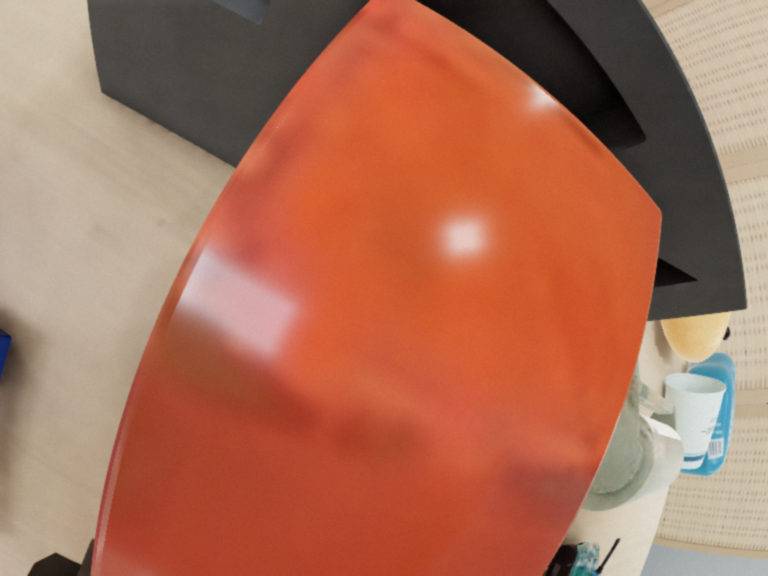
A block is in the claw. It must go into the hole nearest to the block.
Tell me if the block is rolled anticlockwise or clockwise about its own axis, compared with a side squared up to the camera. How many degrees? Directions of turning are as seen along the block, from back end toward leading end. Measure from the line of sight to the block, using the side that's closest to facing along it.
20° clockwise
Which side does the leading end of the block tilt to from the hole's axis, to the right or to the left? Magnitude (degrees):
6° right
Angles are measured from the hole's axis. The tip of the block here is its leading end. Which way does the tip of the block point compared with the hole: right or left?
Right
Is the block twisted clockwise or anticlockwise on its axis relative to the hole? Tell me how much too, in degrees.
11° anticlockwise
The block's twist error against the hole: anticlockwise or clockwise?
The twist error is anticlockwise.
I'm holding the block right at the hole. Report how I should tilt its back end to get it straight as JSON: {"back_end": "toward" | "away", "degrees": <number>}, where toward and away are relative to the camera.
{"back_end": "toward", "degrees": 8}
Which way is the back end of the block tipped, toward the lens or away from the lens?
Away from the lens
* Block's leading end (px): (476, 156)
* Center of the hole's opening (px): (496, 95)
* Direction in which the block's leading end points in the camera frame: [0.41, -0.89, 0.19]
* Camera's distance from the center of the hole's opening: 5.7 cm
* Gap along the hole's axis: 15.0 mm
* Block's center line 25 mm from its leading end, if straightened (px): (419, 346)
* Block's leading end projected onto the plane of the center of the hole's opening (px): (492, 92)
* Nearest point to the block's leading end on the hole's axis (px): (481, 159)
